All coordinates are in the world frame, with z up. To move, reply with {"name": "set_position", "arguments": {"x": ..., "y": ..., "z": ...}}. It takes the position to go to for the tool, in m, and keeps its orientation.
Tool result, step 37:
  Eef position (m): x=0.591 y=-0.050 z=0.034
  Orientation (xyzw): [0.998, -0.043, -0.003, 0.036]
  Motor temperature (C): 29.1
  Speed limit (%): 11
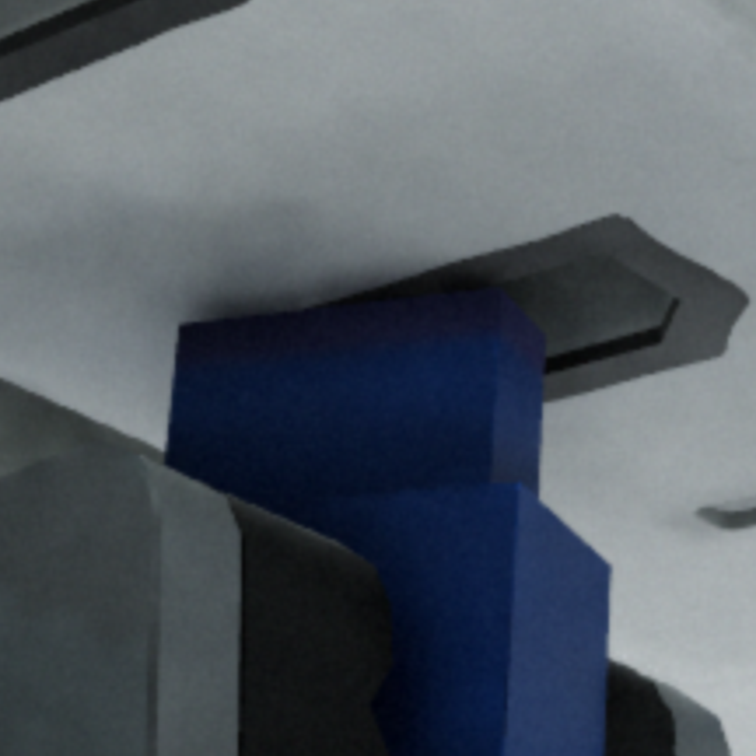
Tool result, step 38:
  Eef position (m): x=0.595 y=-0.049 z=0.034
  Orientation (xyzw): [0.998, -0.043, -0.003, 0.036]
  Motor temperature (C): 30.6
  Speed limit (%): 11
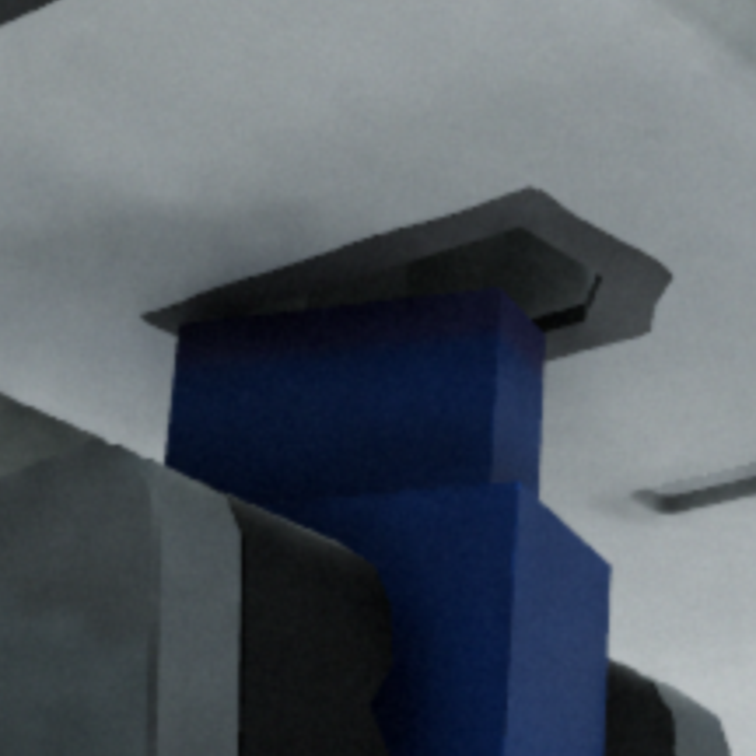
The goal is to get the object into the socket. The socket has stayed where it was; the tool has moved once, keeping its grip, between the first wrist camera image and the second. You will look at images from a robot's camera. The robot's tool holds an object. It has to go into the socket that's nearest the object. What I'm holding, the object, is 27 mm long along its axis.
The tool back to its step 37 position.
{"name": "set_position", "arguments": {"x": 0.591, "y": -0.050, "z": 0.034}}
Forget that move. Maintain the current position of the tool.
{"name": "set_position", "arguments": {"x": 0.595, "y": -0.049, "z": 0.034}}
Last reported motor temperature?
30.6 C
